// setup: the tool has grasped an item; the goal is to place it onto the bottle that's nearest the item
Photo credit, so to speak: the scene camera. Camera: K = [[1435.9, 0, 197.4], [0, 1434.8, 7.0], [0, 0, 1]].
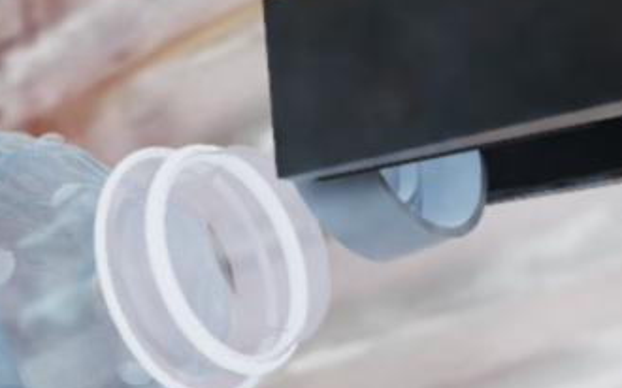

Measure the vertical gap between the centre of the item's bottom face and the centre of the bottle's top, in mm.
17.4 mm
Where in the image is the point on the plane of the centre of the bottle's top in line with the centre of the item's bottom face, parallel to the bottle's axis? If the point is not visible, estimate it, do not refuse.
(252, 187)
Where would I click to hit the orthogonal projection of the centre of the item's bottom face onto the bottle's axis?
(362, 204)
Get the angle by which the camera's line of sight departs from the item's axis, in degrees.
59°
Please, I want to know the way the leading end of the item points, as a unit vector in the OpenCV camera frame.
[-0.73, 0.40, 0.55]
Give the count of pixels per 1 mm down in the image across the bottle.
6.9
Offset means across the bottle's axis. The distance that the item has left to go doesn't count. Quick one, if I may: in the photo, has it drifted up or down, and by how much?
Up, 8.1 mm
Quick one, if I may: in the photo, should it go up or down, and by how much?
Down, 8.1 mm
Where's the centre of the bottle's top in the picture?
(266, 241)
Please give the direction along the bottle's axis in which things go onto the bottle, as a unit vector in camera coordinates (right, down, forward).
[-0.74, 0.39, 0.55]
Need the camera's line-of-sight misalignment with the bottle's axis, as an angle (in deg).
55°
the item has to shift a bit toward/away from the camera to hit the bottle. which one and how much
toward, 1.9 mm
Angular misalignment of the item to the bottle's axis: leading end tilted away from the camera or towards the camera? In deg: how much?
Away, 1°
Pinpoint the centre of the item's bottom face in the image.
(345, 147)
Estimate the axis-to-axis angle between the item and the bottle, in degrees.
1°
